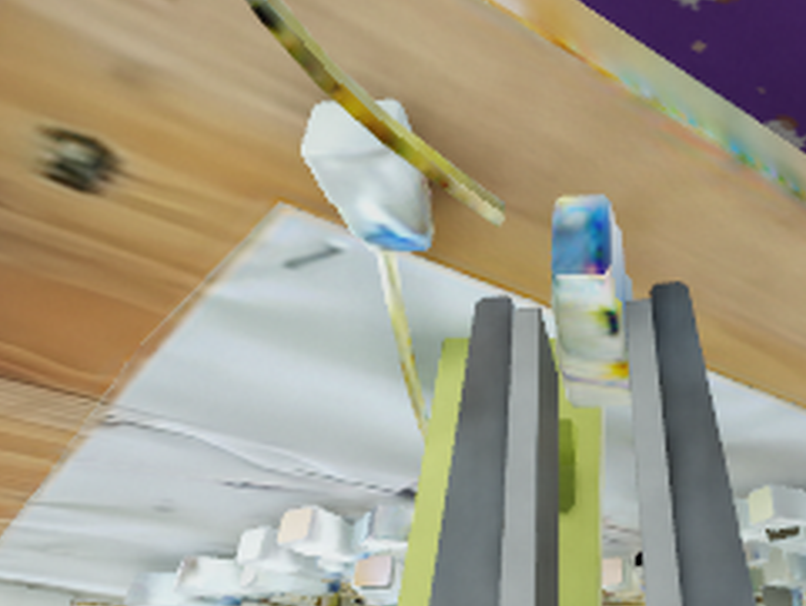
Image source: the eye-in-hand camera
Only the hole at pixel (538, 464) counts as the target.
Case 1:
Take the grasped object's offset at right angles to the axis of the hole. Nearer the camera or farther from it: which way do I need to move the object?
Farther from it.

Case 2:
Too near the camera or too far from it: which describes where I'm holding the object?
Too near the camera.

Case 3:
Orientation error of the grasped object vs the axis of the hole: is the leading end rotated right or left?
right

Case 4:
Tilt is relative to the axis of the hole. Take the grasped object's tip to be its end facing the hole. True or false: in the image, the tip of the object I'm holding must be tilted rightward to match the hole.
False

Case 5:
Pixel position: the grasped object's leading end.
(602,364)

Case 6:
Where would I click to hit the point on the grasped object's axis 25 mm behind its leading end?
(586,263)

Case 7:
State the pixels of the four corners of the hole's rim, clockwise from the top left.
(505,419), (578,419), (574,514), (495,513)

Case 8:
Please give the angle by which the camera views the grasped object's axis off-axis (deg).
25.0

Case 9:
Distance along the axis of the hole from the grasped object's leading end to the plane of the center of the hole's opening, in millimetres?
44.2 mm

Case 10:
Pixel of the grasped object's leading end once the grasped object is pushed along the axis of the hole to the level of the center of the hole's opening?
(606,479)

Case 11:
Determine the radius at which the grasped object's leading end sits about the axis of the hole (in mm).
12.2
